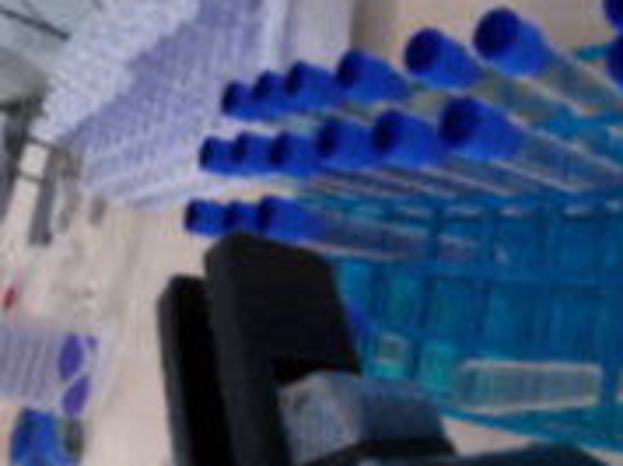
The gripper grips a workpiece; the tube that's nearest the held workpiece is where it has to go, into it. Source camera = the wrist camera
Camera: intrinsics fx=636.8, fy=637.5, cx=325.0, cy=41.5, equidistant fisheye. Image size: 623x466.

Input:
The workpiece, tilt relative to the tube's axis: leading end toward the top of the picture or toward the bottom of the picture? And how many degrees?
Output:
Hard to tell from this view: probably between 3 degrees down and 33 degrees down. I'd look again from closer, or from another side.
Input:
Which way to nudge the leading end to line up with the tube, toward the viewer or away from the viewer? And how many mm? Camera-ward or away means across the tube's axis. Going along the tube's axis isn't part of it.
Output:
toward, 2 mm
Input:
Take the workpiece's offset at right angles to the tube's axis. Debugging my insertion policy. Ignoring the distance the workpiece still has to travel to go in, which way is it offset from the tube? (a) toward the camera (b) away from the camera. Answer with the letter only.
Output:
b
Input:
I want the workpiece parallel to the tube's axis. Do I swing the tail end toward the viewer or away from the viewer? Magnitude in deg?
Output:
Unclear from this view: probably between 31 degrees toward and 1 degree toward. I'd look again from closer, or from another side.
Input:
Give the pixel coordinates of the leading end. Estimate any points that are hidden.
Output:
(349, 331)
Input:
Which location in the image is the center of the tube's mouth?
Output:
(470, 387)
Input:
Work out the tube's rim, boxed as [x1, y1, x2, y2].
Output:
[451, 364, 489, 409]
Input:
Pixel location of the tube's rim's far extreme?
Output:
(451, 385)
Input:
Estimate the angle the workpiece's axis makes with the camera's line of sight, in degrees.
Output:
55 degrees
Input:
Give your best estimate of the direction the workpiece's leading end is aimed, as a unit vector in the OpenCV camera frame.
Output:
[0.78, 0.53, 0.35]
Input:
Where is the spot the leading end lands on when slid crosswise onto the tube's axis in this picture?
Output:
(352, 383)
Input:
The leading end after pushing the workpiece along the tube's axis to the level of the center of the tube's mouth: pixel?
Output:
(464, 344)
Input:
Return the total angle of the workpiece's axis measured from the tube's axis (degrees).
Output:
14 degrees
